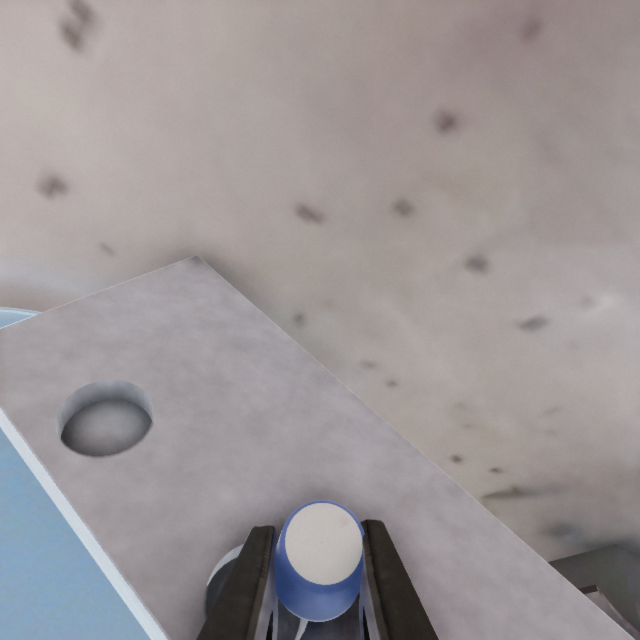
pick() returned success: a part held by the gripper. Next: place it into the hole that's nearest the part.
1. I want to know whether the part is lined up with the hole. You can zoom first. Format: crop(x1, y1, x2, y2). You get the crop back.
crop(110, 300, 450, 640)
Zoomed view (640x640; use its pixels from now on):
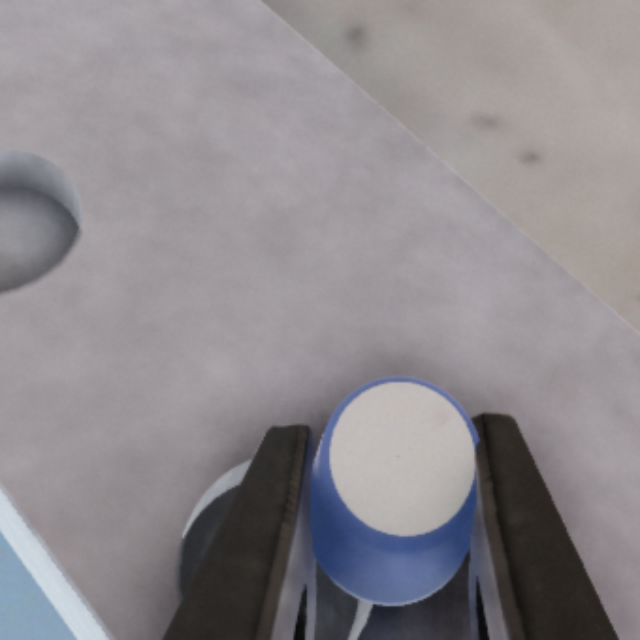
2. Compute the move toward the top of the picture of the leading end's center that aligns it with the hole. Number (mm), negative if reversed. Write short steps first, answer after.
Leading end at [389, 505], hole at [280, 560]
Gap along the axis ≈ 9.2 mm
Pushed straight in, it lands at [370, 528]
Its miss has a component of 38.9 px toward the top of the picture
Scale that way ≈ 9.47 px/mm
Offset = 38.9 / 9.47 = 4.1 mm
Final answer: -4.1
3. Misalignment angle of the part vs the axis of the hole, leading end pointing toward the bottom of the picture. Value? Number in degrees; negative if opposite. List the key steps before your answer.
Leading end at [389, 505]
10 mm back along its center line: [397, 473]
If it were straight, that would be at [413, 476]
The difference has a component of 1.5 px toward the top of the picture
At about 10.02 px/mm, that's 1.5 / 10.02 = 0.1 mm
Its tail end leans asin(0.1 / 10) = 1° that way, so its leading end points toward the bottom of the picture
Final answer: 1
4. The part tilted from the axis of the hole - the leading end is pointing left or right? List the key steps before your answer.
Leading end at [389, 505]
10 mm back along its center line: [397, 473]
If it were straight, that would be at [413, 476]
The difference has a component of 15.6 px left
At about 9.03 px/mm, that's 15.6 / 9.03 = 1.7 mm
Its tail end leans asin(1.7 / 10) = 10° that way, so its leading end points right
Final answer: Right
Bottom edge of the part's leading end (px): [389, 606]
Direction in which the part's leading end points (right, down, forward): [-0.09, 0.72, 0.69]
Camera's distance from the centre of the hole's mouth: 11.6 cm
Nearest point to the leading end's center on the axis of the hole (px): [295, 538]
